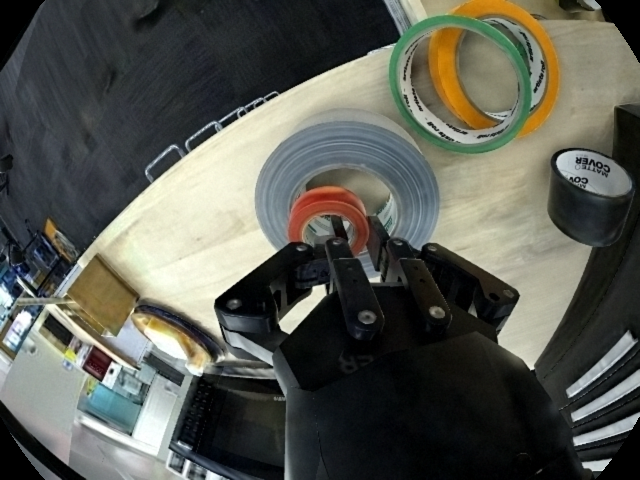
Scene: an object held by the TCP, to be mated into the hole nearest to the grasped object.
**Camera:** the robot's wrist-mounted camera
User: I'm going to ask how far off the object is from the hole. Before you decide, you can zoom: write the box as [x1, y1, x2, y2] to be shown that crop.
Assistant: [190, 110, 390, 310]
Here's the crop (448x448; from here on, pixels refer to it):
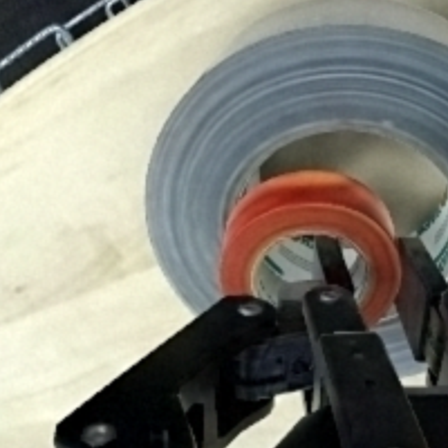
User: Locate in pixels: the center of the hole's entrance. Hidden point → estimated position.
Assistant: (347, 238)
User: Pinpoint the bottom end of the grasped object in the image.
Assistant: (309, 245)
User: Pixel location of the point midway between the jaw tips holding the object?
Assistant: (367, 265)
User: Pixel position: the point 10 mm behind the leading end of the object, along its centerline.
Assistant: (311, 263)
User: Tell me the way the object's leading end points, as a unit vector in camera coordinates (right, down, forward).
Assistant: [-0.02, -0.63, 0.78]
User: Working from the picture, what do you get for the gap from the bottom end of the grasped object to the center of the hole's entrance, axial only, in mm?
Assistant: 6
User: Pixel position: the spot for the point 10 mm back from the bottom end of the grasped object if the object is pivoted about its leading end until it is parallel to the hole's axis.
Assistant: (306, 264)
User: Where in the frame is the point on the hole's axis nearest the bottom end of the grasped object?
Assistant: (346, 248)
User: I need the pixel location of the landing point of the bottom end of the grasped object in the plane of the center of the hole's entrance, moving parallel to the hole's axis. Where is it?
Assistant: (311, 235)
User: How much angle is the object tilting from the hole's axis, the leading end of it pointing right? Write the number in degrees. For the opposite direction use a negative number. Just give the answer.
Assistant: -9
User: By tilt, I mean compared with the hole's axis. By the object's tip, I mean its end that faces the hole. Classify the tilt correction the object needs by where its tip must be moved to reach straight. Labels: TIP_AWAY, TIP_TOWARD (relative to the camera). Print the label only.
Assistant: TIP_TOWARD
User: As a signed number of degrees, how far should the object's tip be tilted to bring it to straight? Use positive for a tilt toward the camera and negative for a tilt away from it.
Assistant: +3°
